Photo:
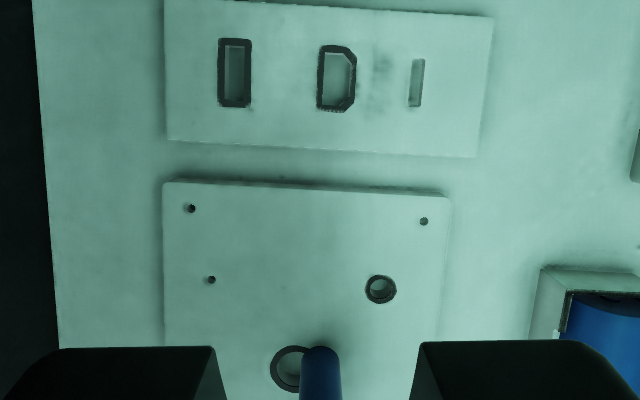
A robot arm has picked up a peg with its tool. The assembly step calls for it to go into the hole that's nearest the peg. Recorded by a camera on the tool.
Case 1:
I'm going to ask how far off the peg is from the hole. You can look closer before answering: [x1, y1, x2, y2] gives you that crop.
[260, 230, 430, 400]
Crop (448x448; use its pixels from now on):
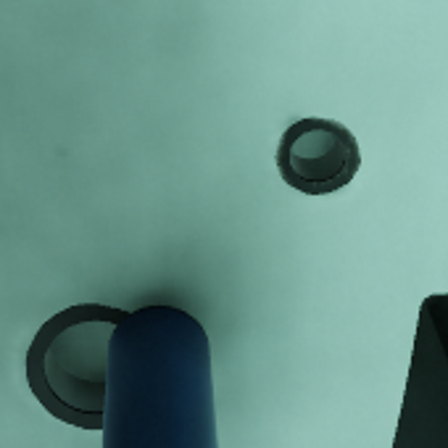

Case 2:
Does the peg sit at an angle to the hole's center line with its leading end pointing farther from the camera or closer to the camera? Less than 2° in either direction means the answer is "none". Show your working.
If it were straight, the peg would be seen about 33° from end-on
It's seen about 32° from end-on
Its rear end leans 33 - 32 = 1° closer to the camera, so its leading end points farther from the camera
Final answer: none

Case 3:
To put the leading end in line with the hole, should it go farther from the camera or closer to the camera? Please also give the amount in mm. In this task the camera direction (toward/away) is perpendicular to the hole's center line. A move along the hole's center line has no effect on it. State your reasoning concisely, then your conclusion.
Leading end at (158, 350), hole at (96, 368)
Gap along the axis ≈ 1.7 mm
Pushed straight in, it lands at (158, 343)
Its miss has a component of 26.1 px closer to the camera
Scale that way ≈ 5.62 px/mm
Offset = 26.1 / 5.62 = 4.6 mm
Final answer: Farther, 4.6 mm

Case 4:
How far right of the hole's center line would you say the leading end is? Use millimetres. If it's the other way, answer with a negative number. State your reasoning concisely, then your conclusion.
Leading end at (158, 350), hole at (96, 368)
Gap along the axis ≈ 1.7 mm
Pushed straight in, it lands at (158, 343)
Its miss has a component of 61.8 px right
Scale that way ≈ 6.31 px/mm
Offset = 61.8 / 6.31 = 9.8 mm
Final answer: 9.8

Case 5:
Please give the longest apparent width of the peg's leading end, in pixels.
102 px

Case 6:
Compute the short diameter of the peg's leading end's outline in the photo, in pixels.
92 px

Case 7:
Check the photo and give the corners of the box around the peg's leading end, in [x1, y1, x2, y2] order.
[108, 303, 209, 395]

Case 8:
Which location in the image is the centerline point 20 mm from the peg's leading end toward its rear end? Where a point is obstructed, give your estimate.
(159, 429)

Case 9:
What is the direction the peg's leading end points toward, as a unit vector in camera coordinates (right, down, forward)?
[-0.01, -0.20, 0.98]

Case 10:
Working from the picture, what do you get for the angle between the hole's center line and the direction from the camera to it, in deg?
34°
